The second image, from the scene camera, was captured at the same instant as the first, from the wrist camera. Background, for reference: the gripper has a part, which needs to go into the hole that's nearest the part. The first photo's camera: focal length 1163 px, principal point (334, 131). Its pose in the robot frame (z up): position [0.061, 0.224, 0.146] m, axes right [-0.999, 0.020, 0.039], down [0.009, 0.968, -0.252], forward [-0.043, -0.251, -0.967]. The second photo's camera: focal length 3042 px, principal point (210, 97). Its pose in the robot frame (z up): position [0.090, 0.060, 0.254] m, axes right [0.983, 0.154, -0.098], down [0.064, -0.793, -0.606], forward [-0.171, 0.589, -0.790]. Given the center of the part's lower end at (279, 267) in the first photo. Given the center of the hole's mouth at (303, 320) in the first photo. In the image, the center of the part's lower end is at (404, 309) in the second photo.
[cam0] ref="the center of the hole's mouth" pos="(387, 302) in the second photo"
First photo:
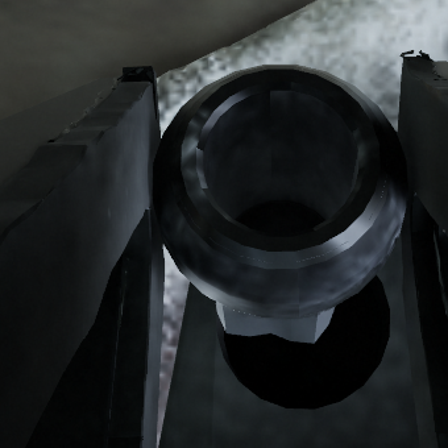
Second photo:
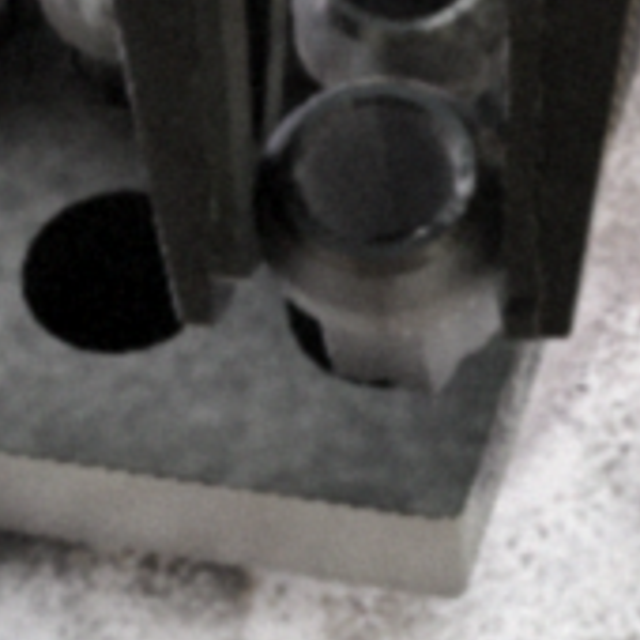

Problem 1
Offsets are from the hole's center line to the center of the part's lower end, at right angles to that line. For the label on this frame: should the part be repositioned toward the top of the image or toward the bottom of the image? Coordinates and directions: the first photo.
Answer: Bottom
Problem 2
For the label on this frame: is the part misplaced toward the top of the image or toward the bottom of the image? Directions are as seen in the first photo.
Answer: Top
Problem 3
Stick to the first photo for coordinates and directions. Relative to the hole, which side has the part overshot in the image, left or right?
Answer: Left
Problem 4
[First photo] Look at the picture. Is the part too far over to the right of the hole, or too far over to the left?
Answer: left
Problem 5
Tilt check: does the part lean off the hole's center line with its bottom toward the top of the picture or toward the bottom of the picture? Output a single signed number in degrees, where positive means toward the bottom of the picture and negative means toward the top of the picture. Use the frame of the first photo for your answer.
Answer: 10
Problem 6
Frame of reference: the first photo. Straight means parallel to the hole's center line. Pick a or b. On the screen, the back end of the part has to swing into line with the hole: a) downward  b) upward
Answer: a
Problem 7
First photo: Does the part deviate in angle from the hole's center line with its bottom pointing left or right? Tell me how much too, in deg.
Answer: 0 deg
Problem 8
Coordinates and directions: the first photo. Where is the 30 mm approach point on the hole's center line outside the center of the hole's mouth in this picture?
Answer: (308, 285)
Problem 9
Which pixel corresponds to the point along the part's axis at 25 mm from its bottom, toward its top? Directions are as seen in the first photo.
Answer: (280, 172)
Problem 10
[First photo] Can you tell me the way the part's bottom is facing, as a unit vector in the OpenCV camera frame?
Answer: [-0.05, 0.42, 0.91]
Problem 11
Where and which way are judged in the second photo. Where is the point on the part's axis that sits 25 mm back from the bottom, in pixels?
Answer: (380, 187)
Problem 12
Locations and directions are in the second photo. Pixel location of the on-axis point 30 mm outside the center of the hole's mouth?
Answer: (368, 105)
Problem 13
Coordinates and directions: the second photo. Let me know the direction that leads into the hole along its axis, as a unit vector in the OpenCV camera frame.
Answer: [0.10, 0.61, 0.79]
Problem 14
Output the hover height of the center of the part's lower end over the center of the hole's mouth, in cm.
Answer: 0.6 cm
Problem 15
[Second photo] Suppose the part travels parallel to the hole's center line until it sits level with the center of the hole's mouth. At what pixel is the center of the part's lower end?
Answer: (408, 348)
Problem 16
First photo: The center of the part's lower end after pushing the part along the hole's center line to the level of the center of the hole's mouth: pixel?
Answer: (280, 275)
